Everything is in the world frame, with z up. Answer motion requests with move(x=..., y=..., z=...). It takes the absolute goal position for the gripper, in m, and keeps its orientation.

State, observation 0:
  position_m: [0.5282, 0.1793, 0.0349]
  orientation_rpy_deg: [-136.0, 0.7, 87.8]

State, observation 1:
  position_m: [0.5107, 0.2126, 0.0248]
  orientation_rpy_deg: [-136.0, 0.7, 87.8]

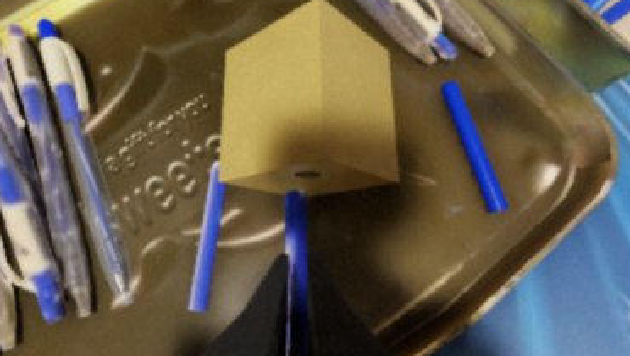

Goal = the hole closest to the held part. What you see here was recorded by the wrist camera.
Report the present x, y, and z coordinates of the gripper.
[0.5107, 0.2126, 0.0248]
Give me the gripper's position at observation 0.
[0.5282, 0.1793, 0.0349]
